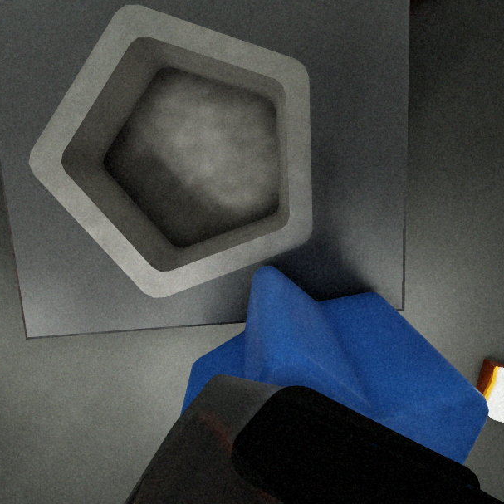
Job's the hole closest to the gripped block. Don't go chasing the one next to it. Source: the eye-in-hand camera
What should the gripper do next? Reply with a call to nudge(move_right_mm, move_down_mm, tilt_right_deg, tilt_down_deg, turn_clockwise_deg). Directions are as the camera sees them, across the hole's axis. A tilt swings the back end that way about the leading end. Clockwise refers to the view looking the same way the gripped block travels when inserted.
nudge(-21.2, -42.2, 0, -1, 0)
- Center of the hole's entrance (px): (188, 158)
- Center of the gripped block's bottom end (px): (298, 360)
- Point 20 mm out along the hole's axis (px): (171, 157)
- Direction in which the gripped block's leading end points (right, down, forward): [-0.13, -0.19, 0.97]
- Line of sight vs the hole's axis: 7°
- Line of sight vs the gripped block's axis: 28°
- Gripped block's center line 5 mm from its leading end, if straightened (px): (301, 371)
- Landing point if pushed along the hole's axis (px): (298, 358)
